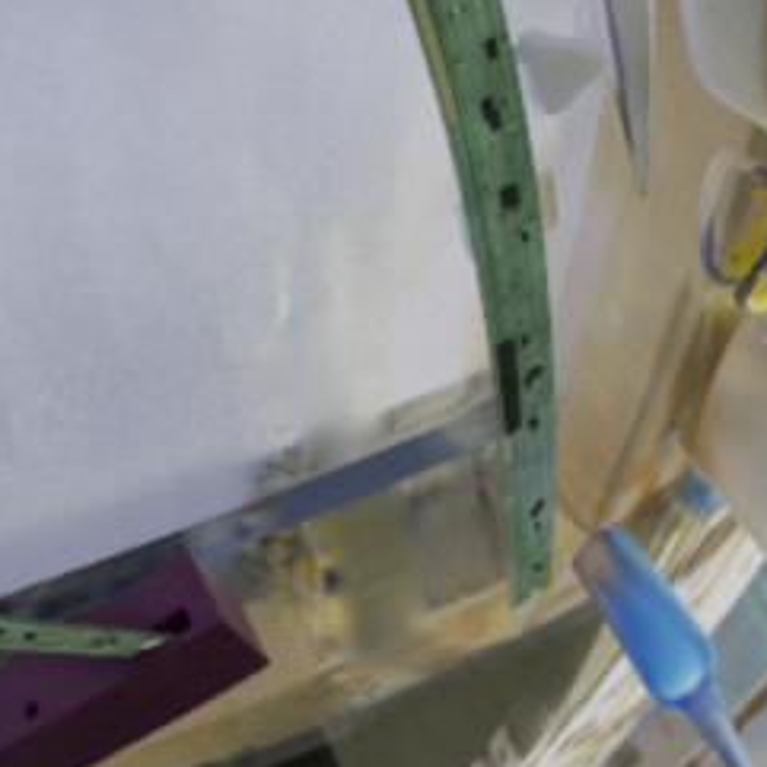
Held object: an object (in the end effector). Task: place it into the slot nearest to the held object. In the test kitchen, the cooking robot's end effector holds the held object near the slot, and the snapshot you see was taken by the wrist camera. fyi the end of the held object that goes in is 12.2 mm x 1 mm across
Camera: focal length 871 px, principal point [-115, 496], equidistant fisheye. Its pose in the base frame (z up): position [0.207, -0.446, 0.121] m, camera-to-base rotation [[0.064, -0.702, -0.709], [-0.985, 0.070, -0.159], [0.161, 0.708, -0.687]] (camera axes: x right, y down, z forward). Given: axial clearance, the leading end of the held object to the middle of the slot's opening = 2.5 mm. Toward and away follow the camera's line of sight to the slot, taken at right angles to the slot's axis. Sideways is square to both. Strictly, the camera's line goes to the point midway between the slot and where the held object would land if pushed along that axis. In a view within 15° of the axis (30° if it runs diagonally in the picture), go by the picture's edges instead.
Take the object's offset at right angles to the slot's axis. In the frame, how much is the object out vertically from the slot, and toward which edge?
3.3 mm, toward the bottom edge

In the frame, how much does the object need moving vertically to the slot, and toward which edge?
3.3 mm, toward the top edge

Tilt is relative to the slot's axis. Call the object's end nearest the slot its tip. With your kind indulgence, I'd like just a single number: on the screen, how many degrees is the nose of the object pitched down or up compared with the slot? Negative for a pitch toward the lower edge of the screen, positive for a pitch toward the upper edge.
+14°

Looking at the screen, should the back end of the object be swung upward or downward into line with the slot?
upward

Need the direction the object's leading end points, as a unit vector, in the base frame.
[-0.56, -0.80, -0.23]

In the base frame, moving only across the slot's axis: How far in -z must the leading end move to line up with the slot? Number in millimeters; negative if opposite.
2.9

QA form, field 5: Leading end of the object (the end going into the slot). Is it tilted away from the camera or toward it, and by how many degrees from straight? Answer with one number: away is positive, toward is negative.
8°

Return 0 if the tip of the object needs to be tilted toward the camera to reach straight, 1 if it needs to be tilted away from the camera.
0

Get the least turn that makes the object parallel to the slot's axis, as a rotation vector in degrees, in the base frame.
[-10, 9, -9]

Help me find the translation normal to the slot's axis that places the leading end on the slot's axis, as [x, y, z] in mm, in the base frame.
[1.6, -1.6, -2.9]
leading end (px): [151, 645]
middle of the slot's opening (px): [159, 634]
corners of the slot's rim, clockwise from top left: [127, 642], [184, 606], [193, 625], [134, 661]
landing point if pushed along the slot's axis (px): [155, 648]
